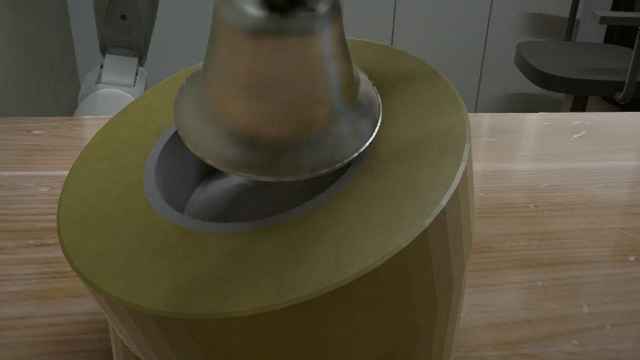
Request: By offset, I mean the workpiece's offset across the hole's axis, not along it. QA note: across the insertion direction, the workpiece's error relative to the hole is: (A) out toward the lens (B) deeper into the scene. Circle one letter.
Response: B

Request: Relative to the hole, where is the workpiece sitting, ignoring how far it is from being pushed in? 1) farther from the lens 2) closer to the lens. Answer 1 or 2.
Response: 1

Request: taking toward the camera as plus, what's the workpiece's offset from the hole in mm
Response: -5 mm

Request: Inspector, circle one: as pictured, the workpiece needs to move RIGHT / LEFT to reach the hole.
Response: Left

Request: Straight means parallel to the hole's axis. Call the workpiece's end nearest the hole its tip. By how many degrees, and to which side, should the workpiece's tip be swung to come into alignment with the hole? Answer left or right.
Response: 12 degrees, right

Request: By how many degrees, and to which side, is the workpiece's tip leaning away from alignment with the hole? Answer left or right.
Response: 12 degrees, left

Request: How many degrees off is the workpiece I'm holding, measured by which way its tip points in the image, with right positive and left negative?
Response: -12°

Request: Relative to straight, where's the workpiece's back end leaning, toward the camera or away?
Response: It's leaning toward the camera.

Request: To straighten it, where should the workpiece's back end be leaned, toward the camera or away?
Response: It should be leaned away from the camera.

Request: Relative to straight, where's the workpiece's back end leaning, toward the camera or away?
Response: It's leaning toward the camera.
